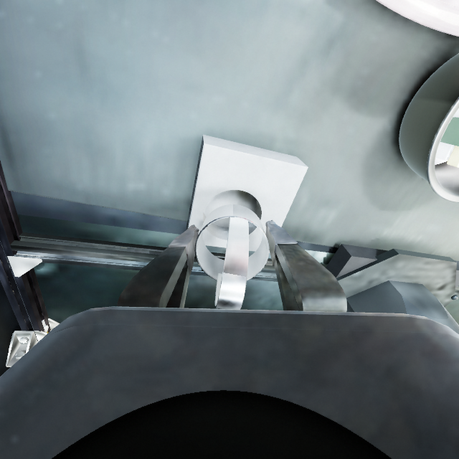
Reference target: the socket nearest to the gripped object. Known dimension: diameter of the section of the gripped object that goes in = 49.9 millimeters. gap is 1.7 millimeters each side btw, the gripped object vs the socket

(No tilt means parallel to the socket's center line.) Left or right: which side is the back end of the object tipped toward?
Left
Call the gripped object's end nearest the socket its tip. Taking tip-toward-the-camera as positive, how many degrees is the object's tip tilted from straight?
-16.3 degrees
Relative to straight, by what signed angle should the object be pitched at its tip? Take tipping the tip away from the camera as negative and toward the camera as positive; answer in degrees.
+16.3°
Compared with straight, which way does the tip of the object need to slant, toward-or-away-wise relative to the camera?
Toward the camera
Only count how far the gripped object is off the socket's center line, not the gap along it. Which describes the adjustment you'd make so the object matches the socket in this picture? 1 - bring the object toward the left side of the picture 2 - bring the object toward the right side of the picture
2
